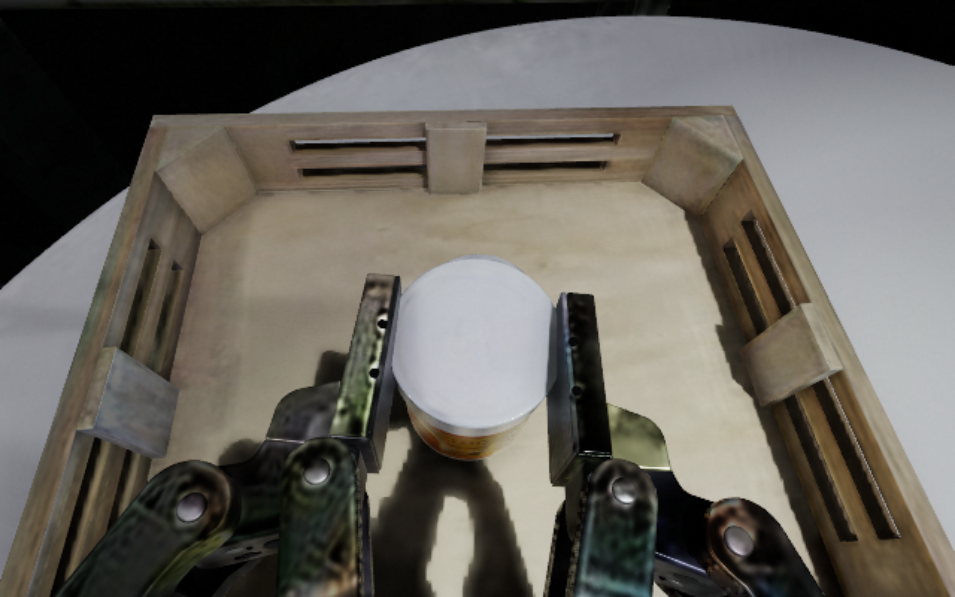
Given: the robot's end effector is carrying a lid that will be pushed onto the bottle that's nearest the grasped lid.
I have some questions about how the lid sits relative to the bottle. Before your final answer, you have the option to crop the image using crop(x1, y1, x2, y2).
crop(180, 77, 700, 597)
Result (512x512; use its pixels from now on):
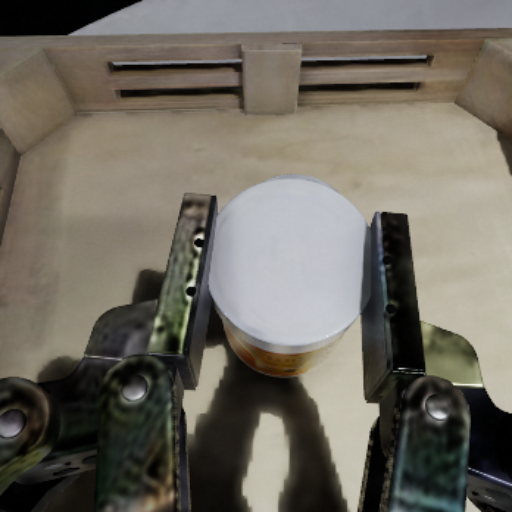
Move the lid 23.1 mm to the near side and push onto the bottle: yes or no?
No. That move goes the wrong way. Tilt the lid's upper end 6 degrees to the far side, pivoting on its bottom. Shift the lid 23.1 mm to the far side. Then guide it straight on.
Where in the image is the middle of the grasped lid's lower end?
(288, 270)
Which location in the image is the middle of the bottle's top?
(296, 220)
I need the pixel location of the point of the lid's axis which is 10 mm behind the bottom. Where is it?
(291, 258)
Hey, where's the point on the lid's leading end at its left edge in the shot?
(208, 260)
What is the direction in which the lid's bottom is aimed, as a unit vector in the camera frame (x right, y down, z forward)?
[-0.07, 0.39, 0.92]
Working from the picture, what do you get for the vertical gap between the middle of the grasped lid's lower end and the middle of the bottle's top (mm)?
16.2
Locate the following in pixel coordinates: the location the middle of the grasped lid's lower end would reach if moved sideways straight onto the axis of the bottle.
(299, 192)
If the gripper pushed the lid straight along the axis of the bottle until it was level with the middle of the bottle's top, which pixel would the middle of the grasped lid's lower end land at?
(286, 293)
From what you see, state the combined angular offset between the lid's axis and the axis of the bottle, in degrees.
6
